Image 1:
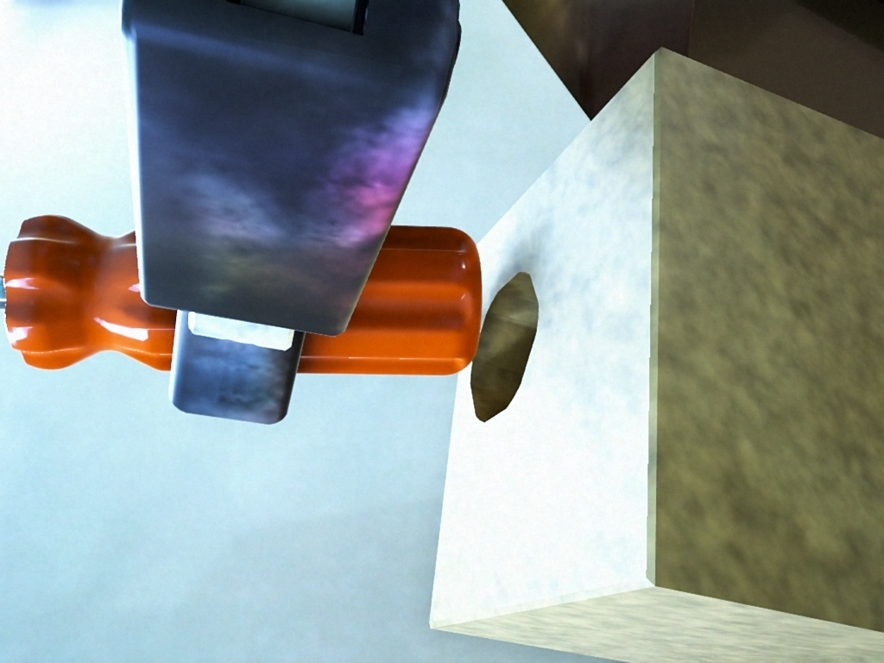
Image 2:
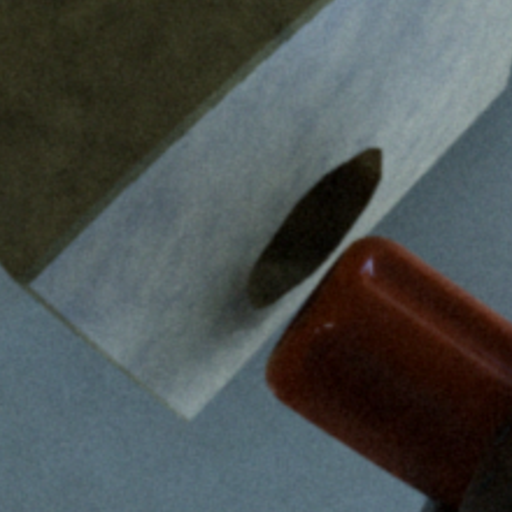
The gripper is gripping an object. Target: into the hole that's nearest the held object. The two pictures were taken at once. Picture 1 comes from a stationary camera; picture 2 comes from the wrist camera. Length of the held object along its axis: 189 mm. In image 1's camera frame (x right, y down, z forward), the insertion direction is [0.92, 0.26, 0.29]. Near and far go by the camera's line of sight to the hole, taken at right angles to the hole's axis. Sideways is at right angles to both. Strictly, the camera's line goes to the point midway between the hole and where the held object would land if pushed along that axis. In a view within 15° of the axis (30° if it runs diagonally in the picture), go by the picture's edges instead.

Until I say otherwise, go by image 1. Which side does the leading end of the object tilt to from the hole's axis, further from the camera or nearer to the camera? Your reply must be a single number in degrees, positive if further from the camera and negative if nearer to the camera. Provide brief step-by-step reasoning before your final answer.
If it were straight, the object would be seen about 71° from end-on
It's seen about 82° from end-on
Its rear end leans 82 - 71 = 11° further from the camera, so its leading end points nearer to the camera
Final answer: -11
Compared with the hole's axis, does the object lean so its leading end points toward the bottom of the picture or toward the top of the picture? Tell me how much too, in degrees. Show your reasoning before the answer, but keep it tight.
Leading end at (474, 302)
50 mm back along its center line: (219, 296)
If it were straight, that would be at (226, 229)
The difference has a component of 67.2 px toward the bottom of the picture
At about 5.3 px/mm, that's 67.2 / 5.3 = 12.7 mm
Its rear end leans asin(12.7 / 50) = 15° that way, so its leading end points toward the top of the picture
Final answer: 15 degrees up
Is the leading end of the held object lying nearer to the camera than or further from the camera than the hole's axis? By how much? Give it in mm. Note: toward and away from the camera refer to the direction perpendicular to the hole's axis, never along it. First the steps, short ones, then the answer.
Image 1: leading end at (474, 302), hole at (502, 346)
Image 2: leading end at (308, 302), hole at (317, 230)
Let g be the gap along the axis, d the offset away from image 1's camera, and s the offset downward in image 1
s ≈ -7.0 mm
In image 1 it looks 7.6 mm out along the axis: 0.93 g + 0.36 d + 0.01 s = 7.6
In image 2 it looks 9.0 mm across the axis (down is positive): 0.66 d - 0.75 s = 9.0
Solving: g = 6.0 mm, d = 5.7 mm
Final answer: 5.7 mm further
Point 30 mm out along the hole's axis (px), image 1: (356, 305)
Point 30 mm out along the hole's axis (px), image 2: (476, 359)
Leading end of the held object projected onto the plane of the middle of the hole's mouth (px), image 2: (277, 276)
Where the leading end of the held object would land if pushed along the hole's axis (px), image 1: (502, 310)
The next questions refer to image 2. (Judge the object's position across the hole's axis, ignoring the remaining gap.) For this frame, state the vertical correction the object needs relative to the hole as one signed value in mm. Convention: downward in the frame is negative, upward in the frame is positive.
+9.0 mm
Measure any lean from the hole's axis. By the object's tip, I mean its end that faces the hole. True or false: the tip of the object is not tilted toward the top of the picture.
True
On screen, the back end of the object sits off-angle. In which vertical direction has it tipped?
Up
